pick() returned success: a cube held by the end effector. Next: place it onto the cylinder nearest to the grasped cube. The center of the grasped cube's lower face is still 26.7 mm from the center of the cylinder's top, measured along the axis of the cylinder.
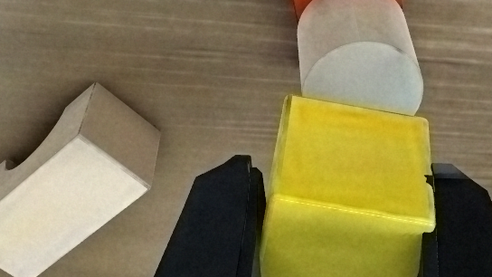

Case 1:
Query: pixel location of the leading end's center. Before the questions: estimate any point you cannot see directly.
(344, 157)
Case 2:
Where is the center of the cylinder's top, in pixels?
(363, 94)
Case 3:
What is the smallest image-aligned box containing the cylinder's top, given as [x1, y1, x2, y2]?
[302, 41, 423, 142]
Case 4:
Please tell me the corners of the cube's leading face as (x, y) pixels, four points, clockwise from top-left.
(285, 91), (429, 116), (396, 217), (266, 194)
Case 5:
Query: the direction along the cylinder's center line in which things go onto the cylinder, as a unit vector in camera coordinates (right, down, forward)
[-0.04, -0.52, 0.86]
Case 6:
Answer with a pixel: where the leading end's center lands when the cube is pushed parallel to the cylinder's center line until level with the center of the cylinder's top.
(334, 85)
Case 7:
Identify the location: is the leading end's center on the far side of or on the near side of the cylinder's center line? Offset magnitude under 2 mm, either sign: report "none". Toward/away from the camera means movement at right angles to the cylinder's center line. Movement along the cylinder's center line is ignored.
near side
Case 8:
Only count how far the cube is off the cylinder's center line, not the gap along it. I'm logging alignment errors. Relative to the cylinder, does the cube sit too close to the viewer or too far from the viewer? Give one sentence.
It sits too close to the viewer.
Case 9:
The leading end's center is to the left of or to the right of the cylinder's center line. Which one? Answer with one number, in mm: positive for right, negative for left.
-6.6
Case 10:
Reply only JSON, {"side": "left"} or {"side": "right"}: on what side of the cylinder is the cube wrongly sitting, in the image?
{"side": "left"}
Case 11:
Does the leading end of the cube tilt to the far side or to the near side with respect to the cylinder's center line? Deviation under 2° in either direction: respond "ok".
ok
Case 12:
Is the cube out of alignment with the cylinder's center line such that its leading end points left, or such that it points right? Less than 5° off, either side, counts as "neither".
right
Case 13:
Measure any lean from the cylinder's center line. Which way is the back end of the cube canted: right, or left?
It's canted left.
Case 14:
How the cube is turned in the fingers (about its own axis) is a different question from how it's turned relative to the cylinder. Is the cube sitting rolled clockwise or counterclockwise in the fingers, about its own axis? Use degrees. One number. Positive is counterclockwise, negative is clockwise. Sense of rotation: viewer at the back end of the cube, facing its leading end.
-11
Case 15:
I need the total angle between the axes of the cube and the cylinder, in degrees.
7°
